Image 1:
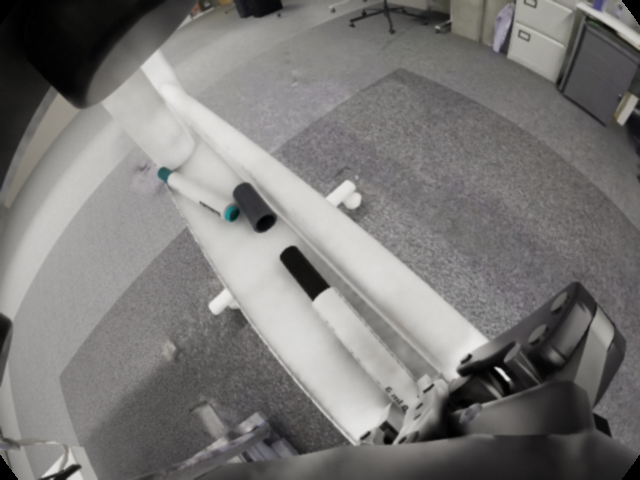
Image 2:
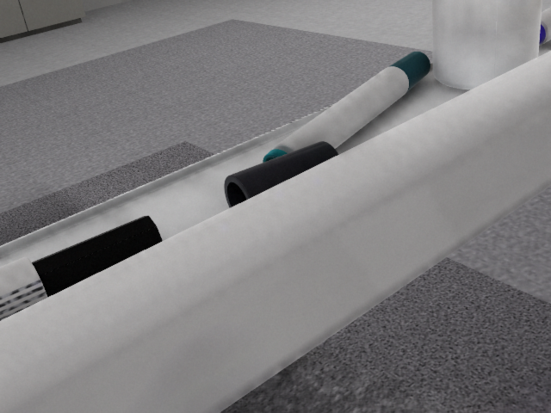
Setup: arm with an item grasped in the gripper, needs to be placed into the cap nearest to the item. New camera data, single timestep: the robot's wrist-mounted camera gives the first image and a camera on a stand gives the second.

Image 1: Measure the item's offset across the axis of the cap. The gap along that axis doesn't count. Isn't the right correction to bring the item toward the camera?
No
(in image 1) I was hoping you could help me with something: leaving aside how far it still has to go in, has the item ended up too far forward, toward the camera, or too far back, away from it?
forward
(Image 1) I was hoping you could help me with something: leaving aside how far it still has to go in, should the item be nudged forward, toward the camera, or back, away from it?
back
